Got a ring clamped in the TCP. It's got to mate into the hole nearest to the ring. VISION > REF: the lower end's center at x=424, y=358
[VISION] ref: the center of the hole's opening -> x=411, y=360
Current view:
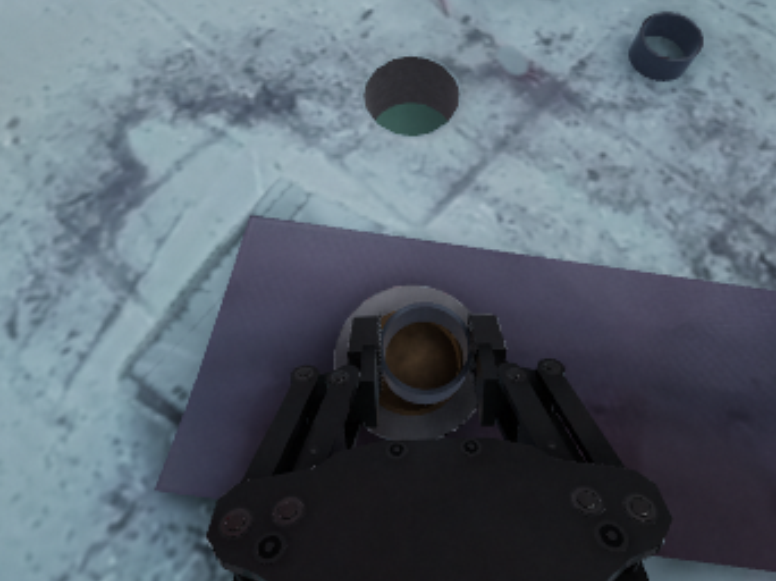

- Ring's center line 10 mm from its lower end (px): x=425, y=350
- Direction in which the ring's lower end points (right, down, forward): [-0.01, 0.46, 0.89]
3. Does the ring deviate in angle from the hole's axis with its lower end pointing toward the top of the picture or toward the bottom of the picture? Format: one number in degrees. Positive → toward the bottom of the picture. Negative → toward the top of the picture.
6
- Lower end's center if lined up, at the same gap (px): x=411, y=358
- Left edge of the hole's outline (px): x=363, y=359
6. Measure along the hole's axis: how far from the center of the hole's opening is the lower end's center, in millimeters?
Hard to tell from nearly end-on: roughly 0 to 19 mm. A side view would help.
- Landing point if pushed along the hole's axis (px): x=423, y=360
